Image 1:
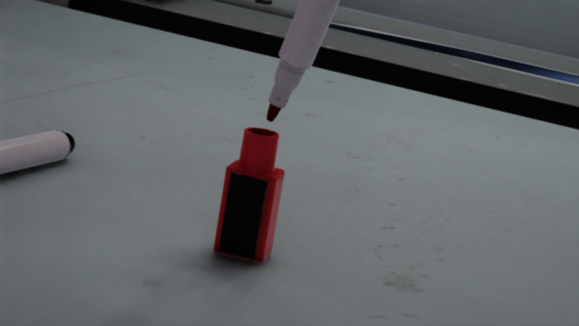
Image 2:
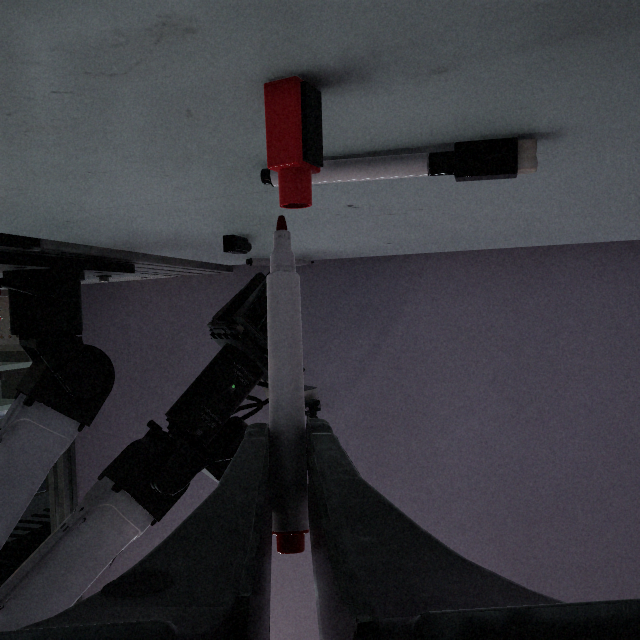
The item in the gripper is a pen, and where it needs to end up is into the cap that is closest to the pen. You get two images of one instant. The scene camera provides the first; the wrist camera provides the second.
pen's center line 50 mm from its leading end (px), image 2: (286, 391)
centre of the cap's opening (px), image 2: (295, 205)
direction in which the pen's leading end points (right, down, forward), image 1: [-0.36, 0.84, 0.41]
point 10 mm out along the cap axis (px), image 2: (297, 241)
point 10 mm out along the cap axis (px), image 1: (267, 94)
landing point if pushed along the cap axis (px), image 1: (268, 129)
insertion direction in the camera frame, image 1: [-0.16, 0.96, 0.24]
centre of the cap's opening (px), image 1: (261, 132)
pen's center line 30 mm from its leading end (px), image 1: (311, 20)
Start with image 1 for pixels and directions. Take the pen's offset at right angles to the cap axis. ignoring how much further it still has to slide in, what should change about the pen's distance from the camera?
make it closer
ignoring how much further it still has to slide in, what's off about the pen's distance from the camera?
it's too far
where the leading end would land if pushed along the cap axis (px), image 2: (281, 207)
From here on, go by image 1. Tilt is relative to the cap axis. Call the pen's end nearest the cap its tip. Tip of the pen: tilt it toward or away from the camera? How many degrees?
Toward, 11°
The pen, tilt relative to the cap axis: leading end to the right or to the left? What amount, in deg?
left, 12 degrees
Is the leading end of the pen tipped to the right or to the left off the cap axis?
left
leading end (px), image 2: (281, 216)
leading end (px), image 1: (269, 120)
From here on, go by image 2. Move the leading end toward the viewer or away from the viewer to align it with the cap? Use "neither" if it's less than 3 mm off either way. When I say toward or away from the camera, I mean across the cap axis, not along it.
neither
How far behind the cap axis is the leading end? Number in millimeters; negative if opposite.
2
